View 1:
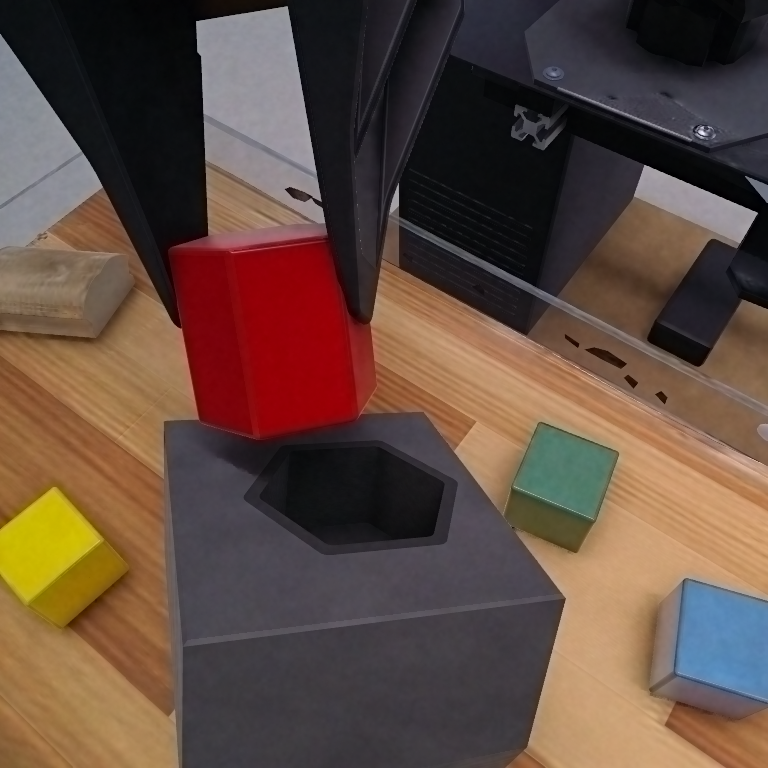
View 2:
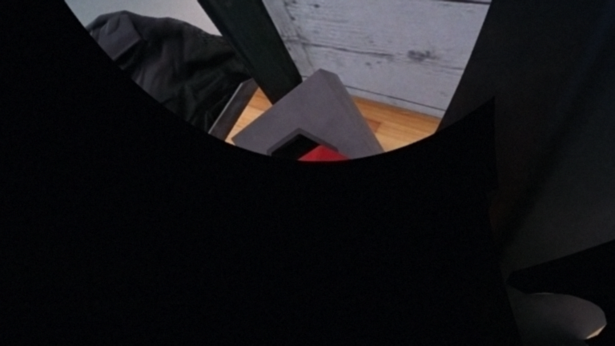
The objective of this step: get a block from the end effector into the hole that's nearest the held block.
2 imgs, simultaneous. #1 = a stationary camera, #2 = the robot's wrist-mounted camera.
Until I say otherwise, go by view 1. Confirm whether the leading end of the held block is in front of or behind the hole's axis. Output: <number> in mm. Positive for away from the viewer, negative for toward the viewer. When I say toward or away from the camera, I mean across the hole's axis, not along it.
7

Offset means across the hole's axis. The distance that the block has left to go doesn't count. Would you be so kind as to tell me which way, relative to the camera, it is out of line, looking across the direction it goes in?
Away from the camera

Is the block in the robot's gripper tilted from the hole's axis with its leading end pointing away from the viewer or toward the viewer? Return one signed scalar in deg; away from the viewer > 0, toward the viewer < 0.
-7

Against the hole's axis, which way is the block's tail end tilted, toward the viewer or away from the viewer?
away

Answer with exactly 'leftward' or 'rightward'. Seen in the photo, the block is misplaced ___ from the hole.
leftward

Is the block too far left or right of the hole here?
left
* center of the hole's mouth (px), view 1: (356, 490)
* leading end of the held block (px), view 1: (292, 407)
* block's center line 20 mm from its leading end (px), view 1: (280, 324)
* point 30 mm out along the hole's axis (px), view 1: (369, 373)
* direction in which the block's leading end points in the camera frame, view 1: [0.10, 0.95, 0.30]
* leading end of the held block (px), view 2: (323, 182)
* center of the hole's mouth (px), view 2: (302, 170)
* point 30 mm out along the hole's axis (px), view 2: (283, 184)
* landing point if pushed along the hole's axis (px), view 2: (331, 175)
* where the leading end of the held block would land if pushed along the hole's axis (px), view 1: (287, 468)

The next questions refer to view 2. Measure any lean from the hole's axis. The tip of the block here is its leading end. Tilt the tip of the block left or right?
Right

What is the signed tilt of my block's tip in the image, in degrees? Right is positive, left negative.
-13°
